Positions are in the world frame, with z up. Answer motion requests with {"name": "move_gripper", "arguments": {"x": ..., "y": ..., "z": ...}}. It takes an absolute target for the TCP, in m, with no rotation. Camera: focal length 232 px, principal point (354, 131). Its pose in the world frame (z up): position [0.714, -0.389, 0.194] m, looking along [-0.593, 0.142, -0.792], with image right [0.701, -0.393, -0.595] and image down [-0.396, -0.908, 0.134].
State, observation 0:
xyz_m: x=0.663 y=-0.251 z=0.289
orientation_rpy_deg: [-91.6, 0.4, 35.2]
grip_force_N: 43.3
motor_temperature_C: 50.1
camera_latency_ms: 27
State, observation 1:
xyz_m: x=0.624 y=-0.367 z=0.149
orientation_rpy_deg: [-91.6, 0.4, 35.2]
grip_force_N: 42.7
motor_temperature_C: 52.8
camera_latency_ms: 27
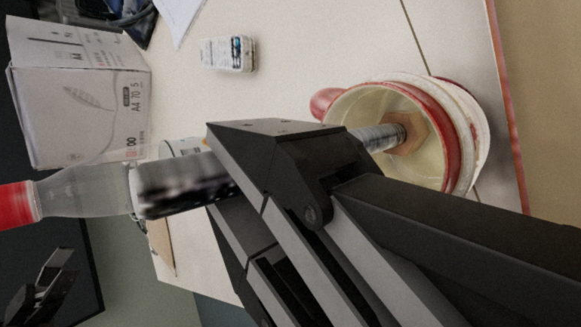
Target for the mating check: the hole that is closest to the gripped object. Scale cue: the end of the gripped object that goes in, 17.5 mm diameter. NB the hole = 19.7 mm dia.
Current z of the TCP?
0.149 m
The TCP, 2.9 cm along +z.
{"name": "move_gripper", "arguments": {"x": 0.624, "y": -0.367, "z": 0.178}}
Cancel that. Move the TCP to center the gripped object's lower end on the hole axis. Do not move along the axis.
{"name": "move_gripper", "arguments": {"x": 0.622, "y": -0.367, "z": 0.149}}
